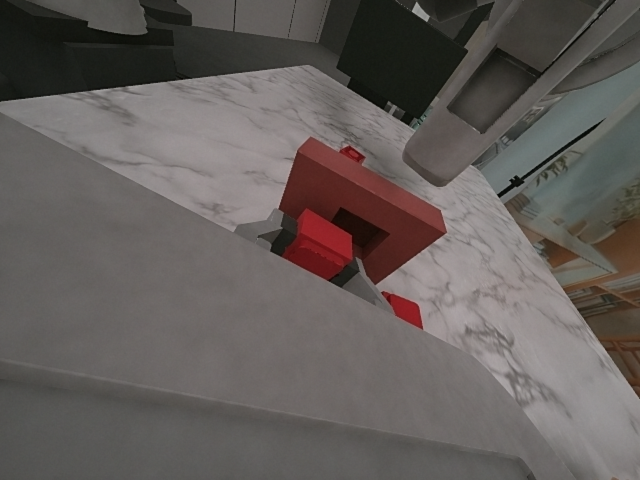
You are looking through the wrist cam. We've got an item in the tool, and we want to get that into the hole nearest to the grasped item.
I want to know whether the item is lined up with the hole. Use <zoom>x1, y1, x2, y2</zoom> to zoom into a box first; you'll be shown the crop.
<zoom>190, 110, 440, 360</zoom>
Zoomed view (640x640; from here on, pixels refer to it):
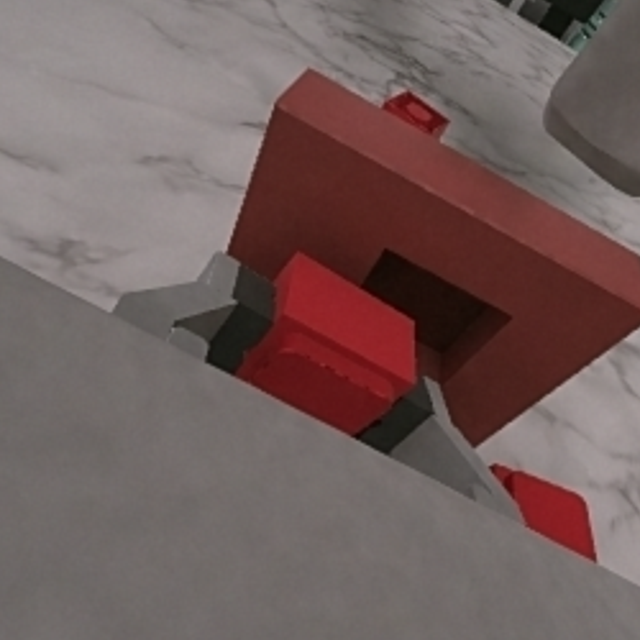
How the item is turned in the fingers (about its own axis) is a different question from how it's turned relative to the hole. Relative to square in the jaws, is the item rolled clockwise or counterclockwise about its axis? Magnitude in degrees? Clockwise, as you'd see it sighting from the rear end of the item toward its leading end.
Counterclockwise, 2 degrees
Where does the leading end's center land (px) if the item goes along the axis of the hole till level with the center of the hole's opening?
(326, 310)
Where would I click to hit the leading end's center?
(319, 327)
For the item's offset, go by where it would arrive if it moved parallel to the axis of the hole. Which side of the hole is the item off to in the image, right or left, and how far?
Left, 21.3 mm
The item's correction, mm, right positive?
21.3 mm
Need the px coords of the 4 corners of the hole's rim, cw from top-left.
(385, 247), (514, 316), (436, 391), (328, 336)
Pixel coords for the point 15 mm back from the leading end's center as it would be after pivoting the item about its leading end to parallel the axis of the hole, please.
(300, 372)
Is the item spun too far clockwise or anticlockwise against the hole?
clockwise
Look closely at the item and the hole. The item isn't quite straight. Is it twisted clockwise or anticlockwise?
clockwise
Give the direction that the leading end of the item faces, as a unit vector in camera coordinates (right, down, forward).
[0.09, -0.71, 0.70]
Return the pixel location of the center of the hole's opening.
(413, 327)
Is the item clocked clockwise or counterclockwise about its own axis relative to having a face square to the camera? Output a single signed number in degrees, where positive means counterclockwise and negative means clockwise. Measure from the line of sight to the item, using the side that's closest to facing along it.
-27
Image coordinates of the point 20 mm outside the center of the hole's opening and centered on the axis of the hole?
(399, 389)
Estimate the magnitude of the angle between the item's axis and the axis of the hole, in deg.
10 degrees
